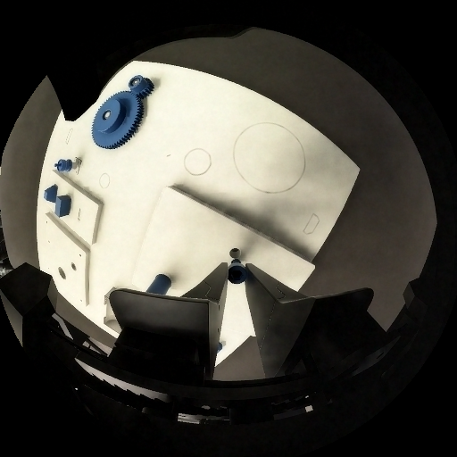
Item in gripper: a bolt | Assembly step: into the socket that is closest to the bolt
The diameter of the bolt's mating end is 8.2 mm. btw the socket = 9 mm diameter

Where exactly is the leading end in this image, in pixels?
(236, 263)

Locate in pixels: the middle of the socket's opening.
(235, 253)

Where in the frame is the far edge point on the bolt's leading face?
(236, 268)

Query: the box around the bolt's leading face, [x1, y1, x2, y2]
[230, 258, 241, 268]

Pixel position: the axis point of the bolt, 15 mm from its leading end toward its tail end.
(236, 269)

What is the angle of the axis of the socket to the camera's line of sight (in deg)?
23.2

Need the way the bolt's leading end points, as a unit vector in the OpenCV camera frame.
[0.02, -0.05, 1.00]

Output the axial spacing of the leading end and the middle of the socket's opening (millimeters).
5.2

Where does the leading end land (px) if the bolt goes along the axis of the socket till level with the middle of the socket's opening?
(235, 260)

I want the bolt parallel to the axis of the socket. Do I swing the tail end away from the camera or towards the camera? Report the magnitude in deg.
11.5° away

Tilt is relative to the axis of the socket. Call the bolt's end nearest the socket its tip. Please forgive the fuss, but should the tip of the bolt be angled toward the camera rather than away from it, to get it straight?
Yes

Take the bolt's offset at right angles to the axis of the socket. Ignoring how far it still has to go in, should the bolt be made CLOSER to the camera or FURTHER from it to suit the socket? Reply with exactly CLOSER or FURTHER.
CLOSER

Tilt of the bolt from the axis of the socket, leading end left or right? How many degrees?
0.1° right
